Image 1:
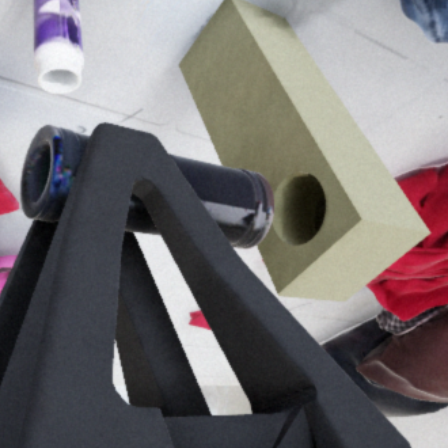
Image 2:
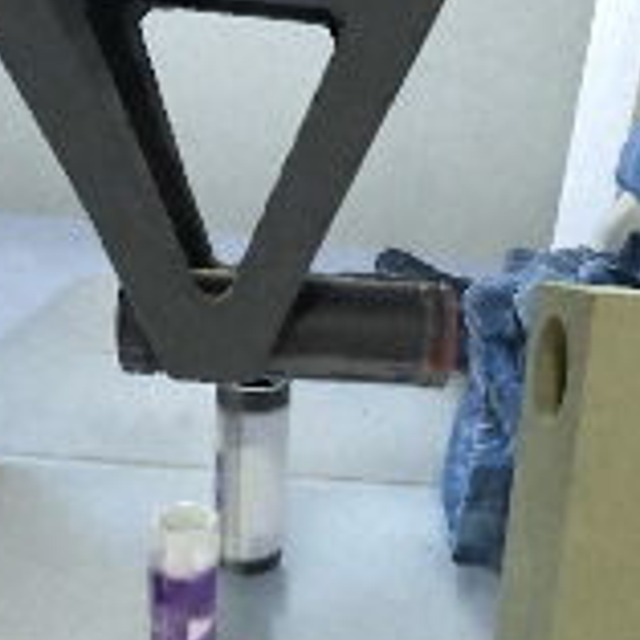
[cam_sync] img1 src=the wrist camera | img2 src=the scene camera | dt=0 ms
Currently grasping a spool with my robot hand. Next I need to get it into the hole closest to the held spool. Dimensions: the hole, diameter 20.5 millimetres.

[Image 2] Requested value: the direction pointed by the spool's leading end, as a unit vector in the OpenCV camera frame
[0.99, 0.05, 0.13]
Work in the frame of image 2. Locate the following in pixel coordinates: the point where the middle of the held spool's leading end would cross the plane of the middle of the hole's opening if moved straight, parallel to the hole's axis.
(551, 345)
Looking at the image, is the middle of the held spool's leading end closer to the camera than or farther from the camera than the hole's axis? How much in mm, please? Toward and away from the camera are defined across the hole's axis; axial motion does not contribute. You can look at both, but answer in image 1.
closer, 3.5 mm
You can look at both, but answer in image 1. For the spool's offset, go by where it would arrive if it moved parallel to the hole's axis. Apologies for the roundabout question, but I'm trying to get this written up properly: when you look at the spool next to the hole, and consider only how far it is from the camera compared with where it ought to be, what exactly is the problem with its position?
It's too close to the camera
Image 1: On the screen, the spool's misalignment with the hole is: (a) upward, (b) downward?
(b) downward
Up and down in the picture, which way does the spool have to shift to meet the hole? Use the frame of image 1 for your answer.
Up
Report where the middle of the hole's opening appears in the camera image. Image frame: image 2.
(549, 369)
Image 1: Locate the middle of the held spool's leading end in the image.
(248, 210)
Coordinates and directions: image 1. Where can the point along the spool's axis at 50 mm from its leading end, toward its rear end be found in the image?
(68, 176)
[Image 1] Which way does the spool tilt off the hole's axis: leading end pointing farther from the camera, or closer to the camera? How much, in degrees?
closer, 1°
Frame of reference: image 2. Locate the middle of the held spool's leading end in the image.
(445, 337)
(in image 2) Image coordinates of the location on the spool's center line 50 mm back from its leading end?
(169, 320)
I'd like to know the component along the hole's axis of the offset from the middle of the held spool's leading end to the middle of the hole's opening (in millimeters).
20.6 mm
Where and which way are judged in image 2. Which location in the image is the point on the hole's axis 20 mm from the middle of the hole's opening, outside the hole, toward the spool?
(446, 361)
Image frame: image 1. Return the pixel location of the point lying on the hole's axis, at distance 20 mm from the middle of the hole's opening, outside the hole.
(242, 197)
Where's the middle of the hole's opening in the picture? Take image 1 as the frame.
(297, 208)
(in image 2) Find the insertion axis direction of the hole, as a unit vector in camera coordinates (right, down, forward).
[0.99, 0.07, 0.12]
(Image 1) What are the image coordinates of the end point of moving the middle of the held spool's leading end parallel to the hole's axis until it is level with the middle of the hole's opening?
(304, 220)
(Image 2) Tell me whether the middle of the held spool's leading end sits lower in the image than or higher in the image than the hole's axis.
higher
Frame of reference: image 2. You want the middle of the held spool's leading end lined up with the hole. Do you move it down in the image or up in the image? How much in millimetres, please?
down, 4.6 mm
